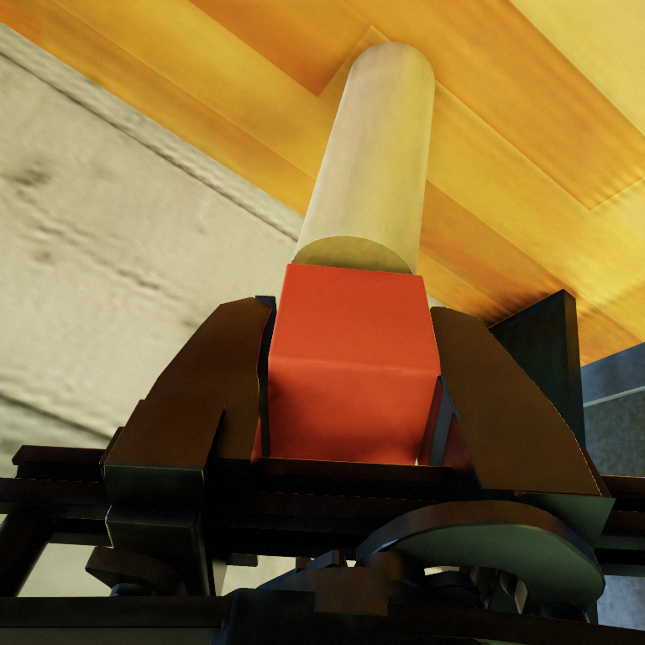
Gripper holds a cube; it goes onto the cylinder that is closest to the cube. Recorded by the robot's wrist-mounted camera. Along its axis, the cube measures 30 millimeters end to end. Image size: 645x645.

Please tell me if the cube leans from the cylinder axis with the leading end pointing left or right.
left
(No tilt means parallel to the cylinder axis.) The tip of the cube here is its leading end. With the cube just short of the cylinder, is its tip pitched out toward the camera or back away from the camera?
Back away from the camera
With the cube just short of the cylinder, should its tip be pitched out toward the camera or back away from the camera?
Out toward the camera
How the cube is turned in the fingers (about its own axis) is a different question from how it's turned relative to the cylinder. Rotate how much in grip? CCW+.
+3°
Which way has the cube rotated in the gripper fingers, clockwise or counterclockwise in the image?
Clockwise
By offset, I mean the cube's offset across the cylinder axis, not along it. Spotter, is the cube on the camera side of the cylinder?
No
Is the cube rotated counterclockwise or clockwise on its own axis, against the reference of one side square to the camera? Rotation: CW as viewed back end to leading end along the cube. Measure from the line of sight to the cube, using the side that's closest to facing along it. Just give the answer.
clockwise
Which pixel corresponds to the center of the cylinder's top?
(351, 282)
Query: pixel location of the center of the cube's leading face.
(347, 322)
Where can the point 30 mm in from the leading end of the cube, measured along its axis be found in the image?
(346, 421)
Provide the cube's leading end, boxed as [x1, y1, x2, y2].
[282, 261, 423, 375]
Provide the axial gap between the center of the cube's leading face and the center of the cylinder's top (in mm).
8.0 mm
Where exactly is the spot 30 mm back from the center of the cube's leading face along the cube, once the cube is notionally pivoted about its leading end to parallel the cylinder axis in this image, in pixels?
(324, 444)
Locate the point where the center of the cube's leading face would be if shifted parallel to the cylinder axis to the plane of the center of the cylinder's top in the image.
(352, 296)
